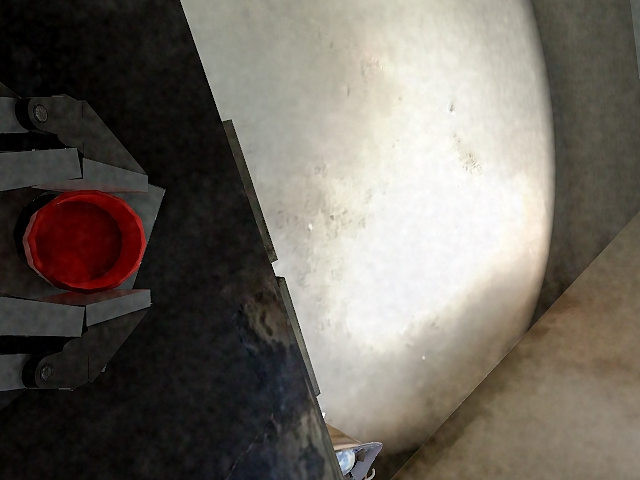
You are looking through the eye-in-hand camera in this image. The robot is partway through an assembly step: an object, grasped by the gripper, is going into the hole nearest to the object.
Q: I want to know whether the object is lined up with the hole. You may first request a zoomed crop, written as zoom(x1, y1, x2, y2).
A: zoom(0, 130, 240, 370)
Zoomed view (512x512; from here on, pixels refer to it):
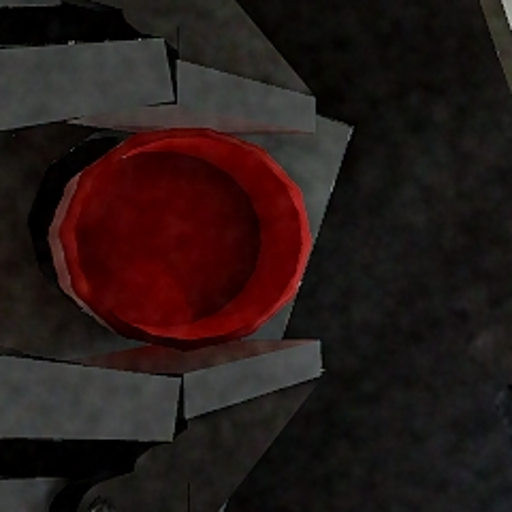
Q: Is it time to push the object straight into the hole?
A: No. Move the object 1.9 mm to the left and 2.6 mm toward the top of the picture. Then guide it straight in.
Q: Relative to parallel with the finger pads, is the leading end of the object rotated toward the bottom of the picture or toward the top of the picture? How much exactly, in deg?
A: 0°
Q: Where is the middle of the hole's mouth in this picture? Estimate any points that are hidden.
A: (152, 225)
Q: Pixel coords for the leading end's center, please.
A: (166, 239)
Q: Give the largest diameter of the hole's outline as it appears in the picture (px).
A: 232 px
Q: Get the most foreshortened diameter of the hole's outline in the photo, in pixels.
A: 200 px
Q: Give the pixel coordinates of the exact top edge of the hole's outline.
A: (152, 124)
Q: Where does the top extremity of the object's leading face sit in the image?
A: (166, 141)
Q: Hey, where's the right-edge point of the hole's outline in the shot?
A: (260, 226)
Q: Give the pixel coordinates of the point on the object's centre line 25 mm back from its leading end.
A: (193, 239)
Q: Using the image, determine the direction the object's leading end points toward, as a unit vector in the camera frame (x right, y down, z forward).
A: [-0.62, 0.01, 0.79]
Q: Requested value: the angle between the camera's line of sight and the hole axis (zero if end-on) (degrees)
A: 8°
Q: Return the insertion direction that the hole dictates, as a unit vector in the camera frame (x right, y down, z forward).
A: [-0.62, 0.00, 0.79]
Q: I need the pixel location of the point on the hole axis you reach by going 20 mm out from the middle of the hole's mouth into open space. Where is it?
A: (171, 224)
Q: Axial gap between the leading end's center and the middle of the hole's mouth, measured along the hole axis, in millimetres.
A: Hard to tell from nearly end-on: about 0 to 14 mm. A side view would settle it.
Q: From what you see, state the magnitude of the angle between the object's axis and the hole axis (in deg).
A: 0°
